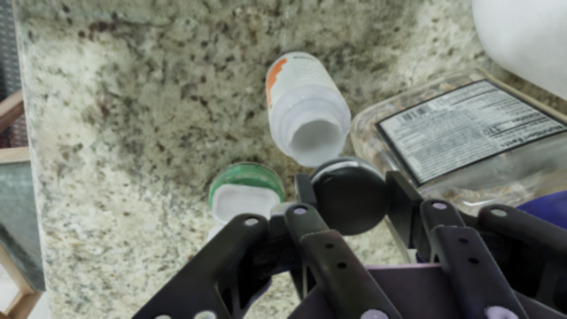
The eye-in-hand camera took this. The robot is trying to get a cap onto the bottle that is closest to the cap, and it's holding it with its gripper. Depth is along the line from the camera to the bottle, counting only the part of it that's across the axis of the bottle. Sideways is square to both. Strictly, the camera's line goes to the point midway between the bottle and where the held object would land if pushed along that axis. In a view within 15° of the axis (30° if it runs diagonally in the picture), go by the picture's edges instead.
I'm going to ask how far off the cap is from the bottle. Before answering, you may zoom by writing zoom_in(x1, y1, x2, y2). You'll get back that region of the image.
zoom_in(250, 70, 420, 240)
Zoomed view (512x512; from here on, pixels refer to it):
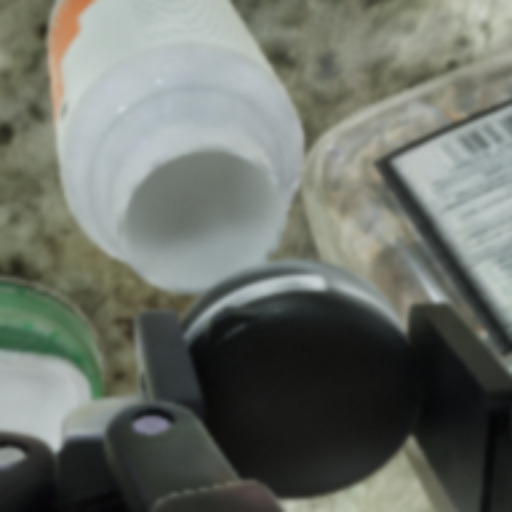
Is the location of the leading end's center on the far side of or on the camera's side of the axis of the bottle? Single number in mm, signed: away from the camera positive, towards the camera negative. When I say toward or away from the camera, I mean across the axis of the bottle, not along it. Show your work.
Leading end at (285,359), bottle at (202,223)
Gap along the axis ≈ 24.1 mm
Pushed straight on, it lands at (255,283)
Its miss has a component of 74.7 px away from the camera
Scale that way ≈ 4.44 px/mm
Offset = 74.7 / 4.44 = 16.8 mm
Answer: 16.8
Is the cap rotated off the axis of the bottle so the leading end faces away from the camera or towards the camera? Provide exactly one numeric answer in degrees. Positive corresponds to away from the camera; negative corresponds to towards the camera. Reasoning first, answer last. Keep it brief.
If it were straight, the cap would be seen about 40° from end-on
It's seen about 36° from end-on
Its tail end leans 40 - 36 = 4° towards the camera, so its leading end points away from the camera
Answer: 4
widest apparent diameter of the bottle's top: 172 px
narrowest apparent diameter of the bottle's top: 145 px
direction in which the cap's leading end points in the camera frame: [0.00, -0.49, 0.87]
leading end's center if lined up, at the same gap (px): (226,295)
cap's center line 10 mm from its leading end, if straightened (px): (299,396)
